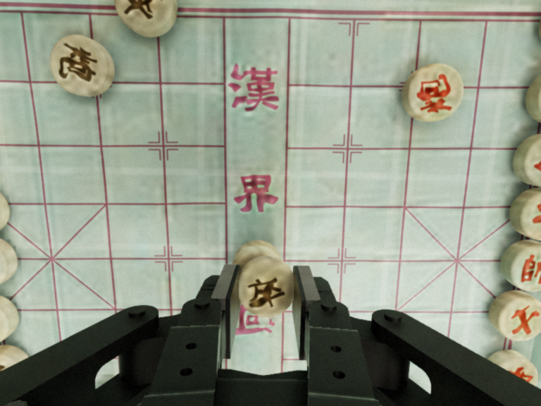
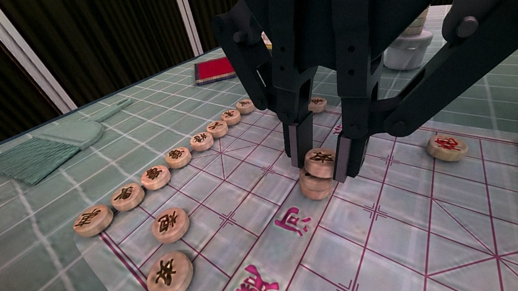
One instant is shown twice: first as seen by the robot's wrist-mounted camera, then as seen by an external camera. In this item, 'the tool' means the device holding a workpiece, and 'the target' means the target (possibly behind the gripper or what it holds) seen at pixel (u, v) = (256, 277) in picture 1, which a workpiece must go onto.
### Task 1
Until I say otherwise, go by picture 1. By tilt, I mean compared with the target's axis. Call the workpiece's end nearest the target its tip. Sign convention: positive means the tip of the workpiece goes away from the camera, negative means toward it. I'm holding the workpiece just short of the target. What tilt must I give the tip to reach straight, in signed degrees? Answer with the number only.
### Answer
-9.0

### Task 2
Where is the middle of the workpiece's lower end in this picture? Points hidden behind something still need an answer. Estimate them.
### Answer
(266, 282)

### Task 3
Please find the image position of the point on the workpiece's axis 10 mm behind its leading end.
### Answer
(266, 289)

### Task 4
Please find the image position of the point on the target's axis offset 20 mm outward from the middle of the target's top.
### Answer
(255, 297)

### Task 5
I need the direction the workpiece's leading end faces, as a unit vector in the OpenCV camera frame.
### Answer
[0.00, -0.04, 1.00]

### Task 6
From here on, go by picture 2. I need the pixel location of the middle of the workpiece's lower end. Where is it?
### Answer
(321, 167)

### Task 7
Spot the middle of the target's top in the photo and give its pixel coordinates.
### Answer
(316, 170)

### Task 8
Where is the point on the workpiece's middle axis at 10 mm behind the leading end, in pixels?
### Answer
(323, 156)

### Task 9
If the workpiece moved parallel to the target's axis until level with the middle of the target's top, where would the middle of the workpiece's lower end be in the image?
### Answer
(321, 172)

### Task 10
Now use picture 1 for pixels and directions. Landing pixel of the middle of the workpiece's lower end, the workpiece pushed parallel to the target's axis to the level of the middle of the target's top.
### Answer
(266, 278)
